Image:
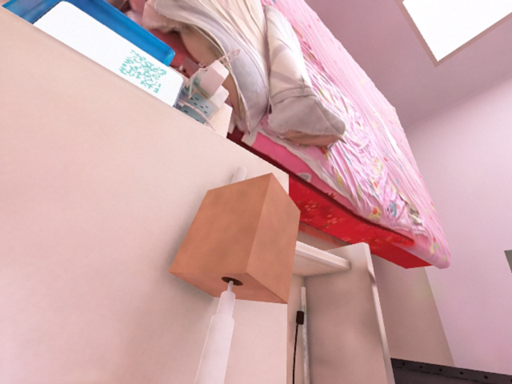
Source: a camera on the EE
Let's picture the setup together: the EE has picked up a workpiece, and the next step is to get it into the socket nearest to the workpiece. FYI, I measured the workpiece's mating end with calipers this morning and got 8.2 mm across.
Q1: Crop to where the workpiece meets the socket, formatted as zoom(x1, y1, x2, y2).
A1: zoom(170, 250, 280, 360)
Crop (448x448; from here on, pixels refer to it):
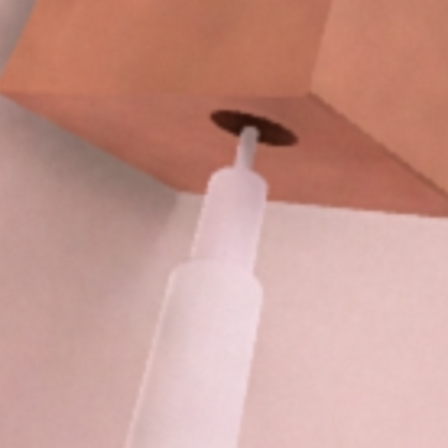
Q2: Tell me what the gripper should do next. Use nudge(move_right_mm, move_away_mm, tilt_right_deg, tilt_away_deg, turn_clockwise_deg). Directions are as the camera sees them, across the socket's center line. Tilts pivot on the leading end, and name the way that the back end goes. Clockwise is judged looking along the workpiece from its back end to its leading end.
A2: nudge(0.3, 4.9, -4, 20, 0)
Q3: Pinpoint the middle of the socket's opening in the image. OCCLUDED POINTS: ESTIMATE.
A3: (254, 128)
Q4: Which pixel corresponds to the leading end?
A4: (251, 127)
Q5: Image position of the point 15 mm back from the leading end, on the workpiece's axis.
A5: (218, 277)
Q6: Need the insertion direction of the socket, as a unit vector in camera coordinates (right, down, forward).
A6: [0.23, -0.76, 0.61]
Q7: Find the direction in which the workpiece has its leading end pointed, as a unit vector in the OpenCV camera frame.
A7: [0.10, -0.53, 0.84]
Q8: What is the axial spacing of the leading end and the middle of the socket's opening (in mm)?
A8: 1.3
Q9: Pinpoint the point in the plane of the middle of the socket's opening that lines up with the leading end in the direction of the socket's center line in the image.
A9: (255, 115)
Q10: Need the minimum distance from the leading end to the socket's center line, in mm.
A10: 4.9
